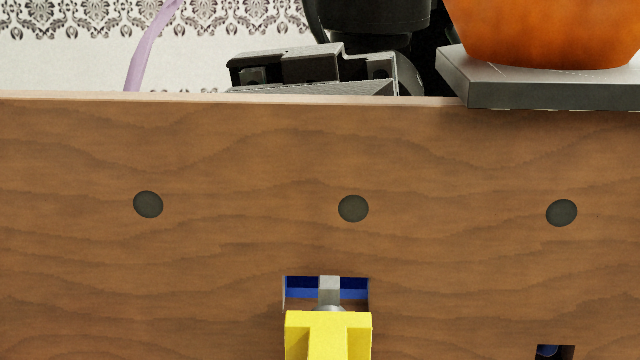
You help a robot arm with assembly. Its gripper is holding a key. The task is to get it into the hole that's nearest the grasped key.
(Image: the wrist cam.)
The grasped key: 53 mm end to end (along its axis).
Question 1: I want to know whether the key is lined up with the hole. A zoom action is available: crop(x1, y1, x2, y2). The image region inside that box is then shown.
crop(240, 180, 420, 360)
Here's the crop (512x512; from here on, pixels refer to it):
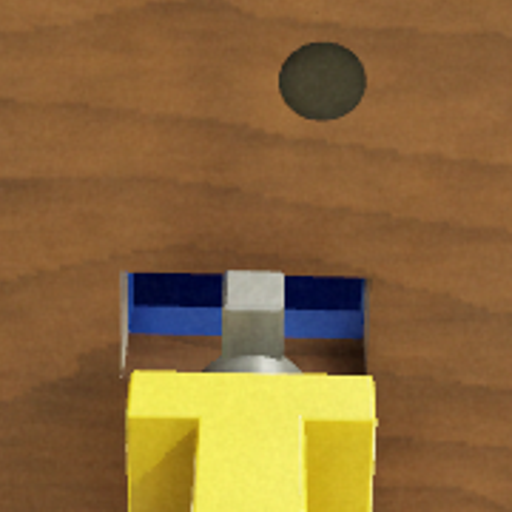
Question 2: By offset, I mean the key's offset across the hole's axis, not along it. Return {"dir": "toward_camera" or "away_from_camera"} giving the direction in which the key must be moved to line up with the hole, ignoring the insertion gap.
{"dir": "away_from_camera"}
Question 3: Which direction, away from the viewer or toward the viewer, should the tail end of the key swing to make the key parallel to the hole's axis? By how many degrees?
6° toward
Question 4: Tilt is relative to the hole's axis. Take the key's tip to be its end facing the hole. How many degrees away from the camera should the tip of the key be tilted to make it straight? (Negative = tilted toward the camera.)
6°
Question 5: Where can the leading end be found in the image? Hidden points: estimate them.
[252, 363]
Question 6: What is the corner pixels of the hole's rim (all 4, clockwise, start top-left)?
[121, 273], [370, 278], [365, 382], [123, 376]
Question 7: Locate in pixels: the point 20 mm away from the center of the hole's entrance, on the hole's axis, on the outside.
[239, 508]
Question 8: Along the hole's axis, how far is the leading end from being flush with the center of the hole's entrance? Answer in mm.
7.4 mm
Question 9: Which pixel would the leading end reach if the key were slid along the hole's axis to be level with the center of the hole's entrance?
[254, 303]
